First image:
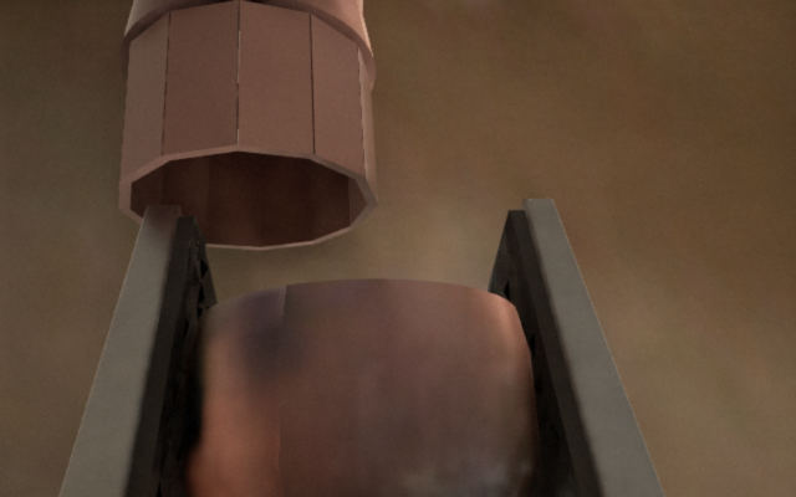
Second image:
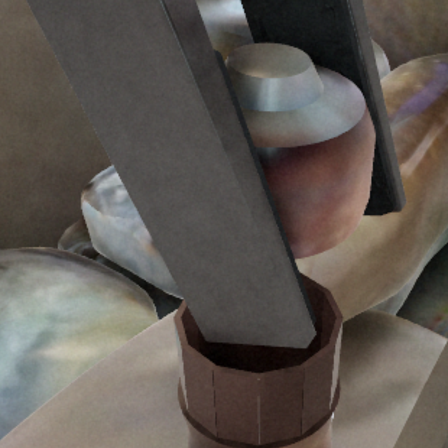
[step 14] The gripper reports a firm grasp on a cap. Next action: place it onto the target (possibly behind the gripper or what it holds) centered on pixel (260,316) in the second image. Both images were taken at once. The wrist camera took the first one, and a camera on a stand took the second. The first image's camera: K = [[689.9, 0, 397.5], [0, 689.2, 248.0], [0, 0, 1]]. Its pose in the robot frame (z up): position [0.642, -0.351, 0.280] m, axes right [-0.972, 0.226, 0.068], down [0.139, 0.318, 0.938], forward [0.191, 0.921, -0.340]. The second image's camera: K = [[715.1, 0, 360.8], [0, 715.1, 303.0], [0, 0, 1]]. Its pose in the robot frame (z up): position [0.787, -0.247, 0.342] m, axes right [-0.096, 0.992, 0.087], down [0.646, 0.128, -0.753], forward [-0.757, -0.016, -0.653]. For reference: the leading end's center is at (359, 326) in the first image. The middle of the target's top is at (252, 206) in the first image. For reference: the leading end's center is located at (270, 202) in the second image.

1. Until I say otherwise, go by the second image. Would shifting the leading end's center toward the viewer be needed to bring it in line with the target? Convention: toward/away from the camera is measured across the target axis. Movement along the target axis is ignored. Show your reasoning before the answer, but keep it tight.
The second image: leading end at (270, 202), target at (260, 316)
The first image: leading end at (359, 326), target at (252, 206)
Let g be the gap along the axis, d the offset away from the second image's camera, and s the offset to the right in the second image
s ≈ 2.2 mm
In the second image it looks 23.5 mm out along the axis: 0.74 g + 0.67 d - 0.01 s = 23.5
In the first image it looks 14.4 mm out along the axis: 0.92 g - 0.23 d + 0.33 s = 14.4
Solving: g = 18.5 mm, d = 14.6 mm
Answer: yes
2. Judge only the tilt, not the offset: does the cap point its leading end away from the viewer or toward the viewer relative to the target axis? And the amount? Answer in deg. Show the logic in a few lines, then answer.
If it were straight, the cap would be seen about 57° from end-on
It's seen about 56° from end-on
Its rear end leans 57 - 56 = 1° toward the viewer, so its leading end points away from the viewer
Answer: away, 1 degree
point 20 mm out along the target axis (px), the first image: (251, 350)
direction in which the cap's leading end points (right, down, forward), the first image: [-0.04, -0.94, 0.34]
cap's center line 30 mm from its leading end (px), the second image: (269, 62)
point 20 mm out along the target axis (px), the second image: (259, 238)
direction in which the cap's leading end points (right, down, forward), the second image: [-0.08, 0.74, 0.67]
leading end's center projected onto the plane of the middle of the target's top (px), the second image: (270, 273)
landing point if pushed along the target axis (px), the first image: (352, 188)
